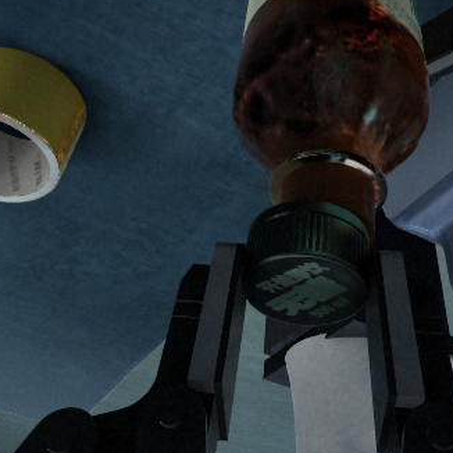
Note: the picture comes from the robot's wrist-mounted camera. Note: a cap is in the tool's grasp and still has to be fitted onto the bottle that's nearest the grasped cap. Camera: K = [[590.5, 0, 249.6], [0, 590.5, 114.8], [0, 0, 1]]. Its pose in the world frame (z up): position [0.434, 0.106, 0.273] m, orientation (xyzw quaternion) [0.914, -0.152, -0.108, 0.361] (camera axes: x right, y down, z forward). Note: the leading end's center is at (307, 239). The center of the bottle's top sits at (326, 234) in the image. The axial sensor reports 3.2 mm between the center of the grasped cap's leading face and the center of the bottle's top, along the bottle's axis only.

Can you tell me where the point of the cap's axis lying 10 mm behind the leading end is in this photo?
(307, 273)
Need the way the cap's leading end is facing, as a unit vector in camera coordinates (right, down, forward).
[0.09, -0.64, 0.76]
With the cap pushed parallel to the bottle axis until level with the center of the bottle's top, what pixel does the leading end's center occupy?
(308, 229)
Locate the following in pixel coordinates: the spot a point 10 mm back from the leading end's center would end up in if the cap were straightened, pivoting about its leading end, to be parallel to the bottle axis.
(307, 274)
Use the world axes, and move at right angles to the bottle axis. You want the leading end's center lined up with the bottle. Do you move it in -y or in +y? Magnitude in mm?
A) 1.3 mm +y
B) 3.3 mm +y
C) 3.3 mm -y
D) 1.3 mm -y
C
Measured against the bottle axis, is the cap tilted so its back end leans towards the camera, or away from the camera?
Towards
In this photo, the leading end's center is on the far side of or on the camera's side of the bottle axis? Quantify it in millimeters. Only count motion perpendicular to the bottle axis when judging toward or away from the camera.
2.1 mm to the camera's side
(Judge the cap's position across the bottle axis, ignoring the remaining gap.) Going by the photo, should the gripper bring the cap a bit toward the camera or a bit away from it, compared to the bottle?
A bit away from the camera, 2.1 mm.
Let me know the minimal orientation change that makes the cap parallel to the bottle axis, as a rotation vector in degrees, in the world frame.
[4, -1, 0]
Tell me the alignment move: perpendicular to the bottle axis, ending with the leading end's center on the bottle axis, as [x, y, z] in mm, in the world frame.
[3.9, -3.3, 0.0]
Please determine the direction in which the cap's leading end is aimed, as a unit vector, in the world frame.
[-0.02, -0.07, -1.00]
